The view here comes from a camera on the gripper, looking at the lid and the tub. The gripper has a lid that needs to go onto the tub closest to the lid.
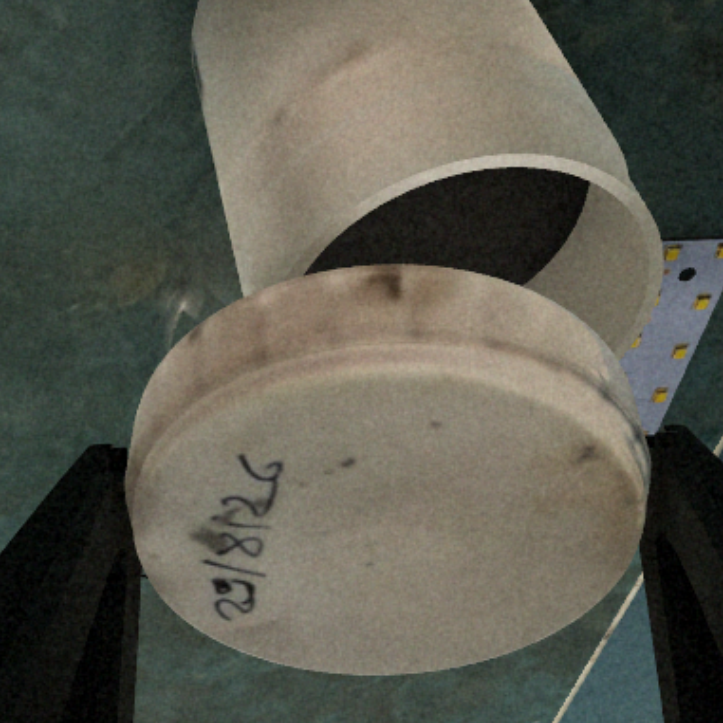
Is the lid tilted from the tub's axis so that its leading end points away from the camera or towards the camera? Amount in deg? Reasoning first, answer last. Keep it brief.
Leading end at [386, 442]
10 mm back along its center line: [390, 507]
If it were straight, that would be at [406, 506]
The difference has a component of 3.1 px towards the camera
At about 4.78 px/mm, that's 3.1 / 4.78 = 0.6 mm
Its back end leans asin(0.6 / 10) = 3° that way, so its leading end points away from the camera
Final answer: 3 degrees away

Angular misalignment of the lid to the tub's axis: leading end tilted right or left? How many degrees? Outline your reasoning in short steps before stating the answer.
Leading end at [386, 442]
10 mm back along its center line: [390, 507]
If it were straight, that would be at [406, 506]
The difference has a component of 15.7 px left
At about 8.3 px/mm, that's 15.7 / 8.3 = 1.9 mm
Its back end leans asin(1.9 / 10) = 11° that way, so its leading end points right
Final answer: 11 degrees right

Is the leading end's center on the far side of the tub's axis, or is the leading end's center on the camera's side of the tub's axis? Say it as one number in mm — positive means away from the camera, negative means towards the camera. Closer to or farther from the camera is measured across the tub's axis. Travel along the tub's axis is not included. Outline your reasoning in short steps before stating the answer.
Leading end at [386, 442], tub at [469, 318]
Gap along the axis ≈ 10.4 mm
Pushed straight on, it lands at [368, 382]
Its miss has a component of 26.3 px away from the camera
Scale that way ≈ 5.01 px/mm
Offset = 26.3 / 5.01 = 5.2 mm
Final answer: 5.2
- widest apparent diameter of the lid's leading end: 500 px
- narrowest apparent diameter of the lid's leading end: 321 px
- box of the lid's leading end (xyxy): [135, 259, 634, 583]
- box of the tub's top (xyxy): [264, 152, 662, 451]
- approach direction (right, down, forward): [-0.25, -0.67, 0.70]
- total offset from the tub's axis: 16.2 mm
